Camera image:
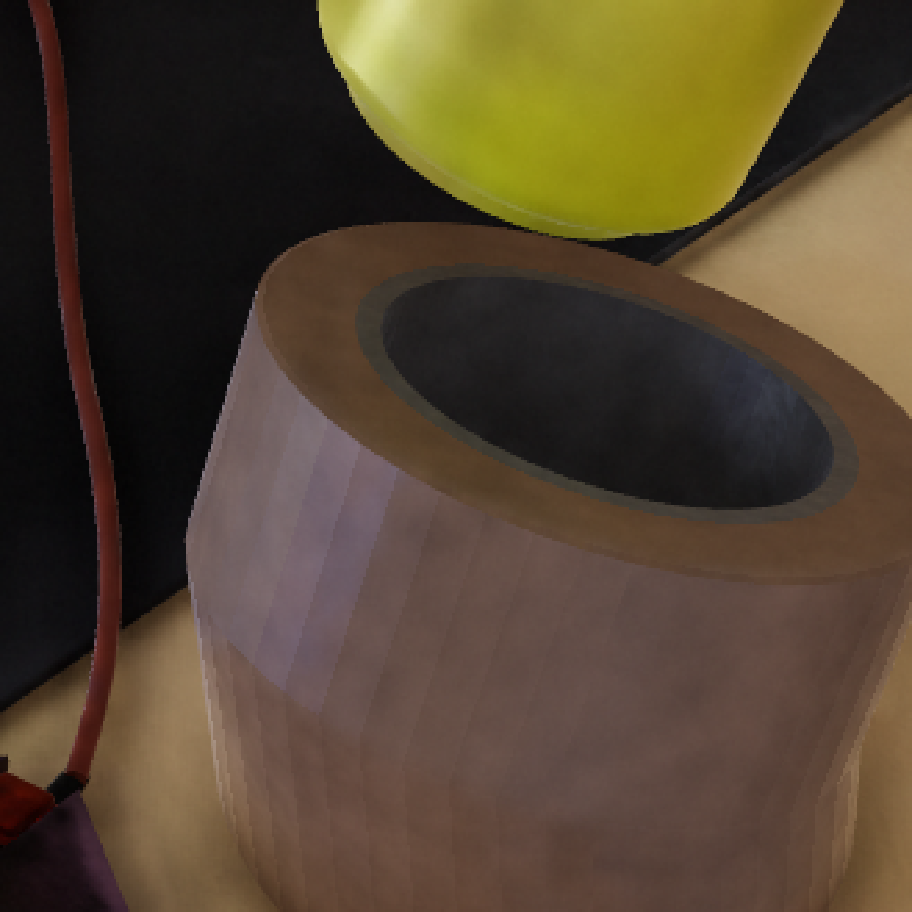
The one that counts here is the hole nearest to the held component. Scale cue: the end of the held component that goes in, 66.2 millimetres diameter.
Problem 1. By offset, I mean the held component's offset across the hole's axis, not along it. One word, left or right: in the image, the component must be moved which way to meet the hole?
right

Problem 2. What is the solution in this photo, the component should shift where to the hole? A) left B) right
B

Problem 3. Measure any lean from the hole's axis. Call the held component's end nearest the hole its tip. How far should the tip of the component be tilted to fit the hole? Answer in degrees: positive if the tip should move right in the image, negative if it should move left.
+10°

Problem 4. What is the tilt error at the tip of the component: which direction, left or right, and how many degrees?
Left, 10°

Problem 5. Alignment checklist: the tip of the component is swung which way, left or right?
left

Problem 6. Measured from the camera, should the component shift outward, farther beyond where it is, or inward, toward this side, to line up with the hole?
Inward

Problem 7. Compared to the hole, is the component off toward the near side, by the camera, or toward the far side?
Toward the far side, 13.3 mm.

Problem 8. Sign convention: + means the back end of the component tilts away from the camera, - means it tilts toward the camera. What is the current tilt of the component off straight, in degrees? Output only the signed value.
-8
